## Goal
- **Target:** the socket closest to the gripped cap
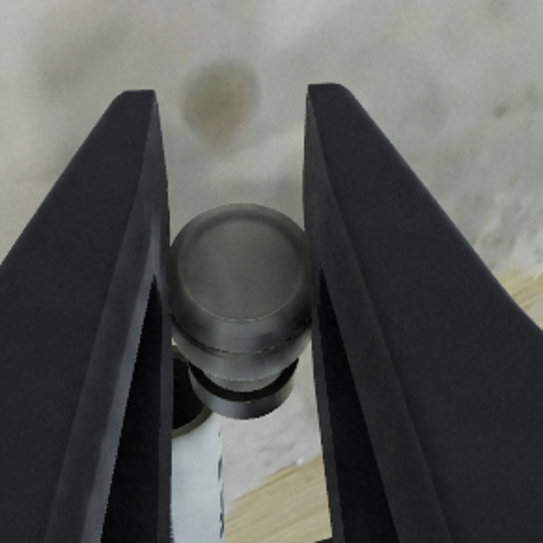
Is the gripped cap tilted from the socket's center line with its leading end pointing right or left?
right

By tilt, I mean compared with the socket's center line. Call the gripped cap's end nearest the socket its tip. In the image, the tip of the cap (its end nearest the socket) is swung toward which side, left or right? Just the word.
right

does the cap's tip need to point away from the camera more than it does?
no

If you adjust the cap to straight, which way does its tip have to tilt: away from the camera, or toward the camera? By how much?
Toward the camera, 21.6 degrees

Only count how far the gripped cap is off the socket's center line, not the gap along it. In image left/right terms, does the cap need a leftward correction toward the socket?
Yes
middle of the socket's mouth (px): (154, 389)
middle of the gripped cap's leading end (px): (243, 369)
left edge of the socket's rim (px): (99, 391)
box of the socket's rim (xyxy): [99, 349, 209, 431]
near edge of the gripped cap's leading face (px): (247, 420)
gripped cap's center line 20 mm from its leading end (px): (241, 288)
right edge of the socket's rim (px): (209, 387)
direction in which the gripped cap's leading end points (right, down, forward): [-0.04, 0.51, 0.86]
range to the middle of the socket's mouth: 10.1 cm
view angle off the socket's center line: 41.6°
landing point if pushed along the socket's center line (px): (243, 387)
